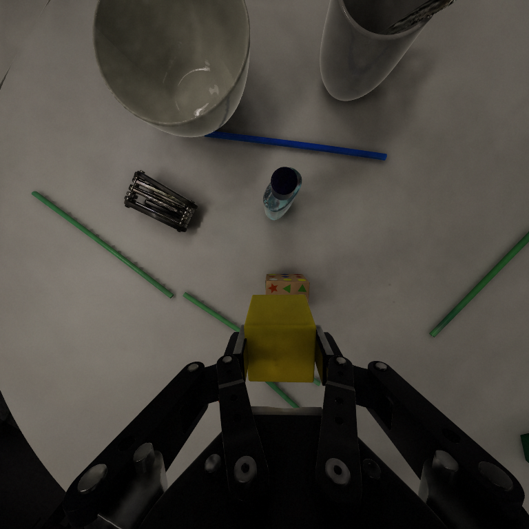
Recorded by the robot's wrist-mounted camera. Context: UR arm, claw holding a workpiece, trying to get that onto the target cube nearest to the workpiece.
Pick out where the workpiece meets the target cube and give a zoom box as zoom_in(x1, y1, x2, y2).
zoom_in(230, 220, 380, 370)
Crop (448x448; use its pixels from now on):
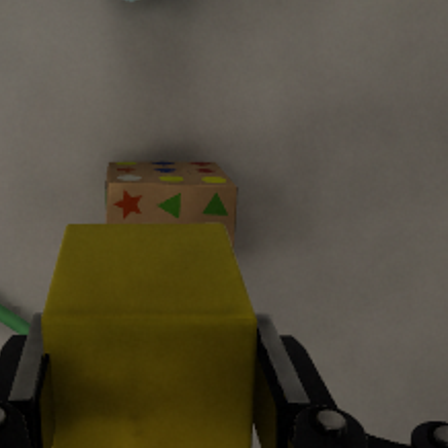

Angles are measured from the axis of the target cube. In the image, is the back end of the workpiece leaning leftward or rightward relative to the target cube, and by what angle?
Leftward, 3°

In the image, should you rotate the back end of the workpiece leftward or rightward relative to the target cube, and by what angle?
Rightward, 3°

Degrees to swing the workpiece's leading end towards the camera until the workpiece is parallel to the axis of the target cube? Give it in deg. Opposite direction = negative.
-10

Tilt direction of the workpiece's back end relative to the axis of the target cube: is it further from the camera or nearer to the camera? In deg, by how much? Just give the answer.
Further, 10°

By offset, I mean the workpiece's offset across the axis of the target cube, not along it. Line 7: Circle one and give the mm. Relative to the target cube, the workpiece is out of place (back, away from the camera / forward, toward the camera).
Forward, toward the camera, 6.1 mm

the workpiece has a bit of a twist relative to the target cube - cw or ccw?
ccw

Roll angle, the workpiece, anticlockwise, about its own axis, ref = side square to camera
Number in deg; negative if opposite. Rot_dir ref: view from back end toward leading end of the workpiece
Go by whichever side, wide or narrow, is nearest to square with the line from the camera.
-1

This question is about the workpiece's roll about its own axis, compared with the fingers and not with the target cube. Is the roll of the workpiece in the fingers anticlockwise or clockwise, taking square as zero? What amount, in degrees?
0°

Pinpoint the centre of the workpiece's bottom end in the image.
[145, 290]

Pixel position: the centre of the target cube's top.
[170, 247]

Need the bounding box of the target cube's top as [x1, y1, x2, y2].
[104, 182, 238, 311]

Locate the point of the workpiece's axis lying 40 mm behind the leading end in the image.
[148, 379]

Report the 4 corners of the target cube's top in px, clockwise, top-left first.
[107, 182], [238, 187], [231, 311], [104, 306]

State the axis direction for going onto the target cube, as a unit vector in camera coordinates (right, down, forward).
[0.04, -0.13, 0.99]

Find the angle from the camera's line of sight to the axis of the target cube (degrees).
19°

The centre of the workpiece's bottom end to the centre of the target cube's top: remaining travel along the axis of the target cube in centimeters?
Hard to tell at this size: about 5.20 to 7.70 cm. A closer look would settle it.

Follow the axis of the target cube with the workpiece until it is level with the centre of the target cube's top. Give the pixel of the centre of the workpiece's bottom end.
[141, 237]

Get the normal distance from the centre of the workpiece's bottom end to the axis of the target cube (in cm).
1.27 cm
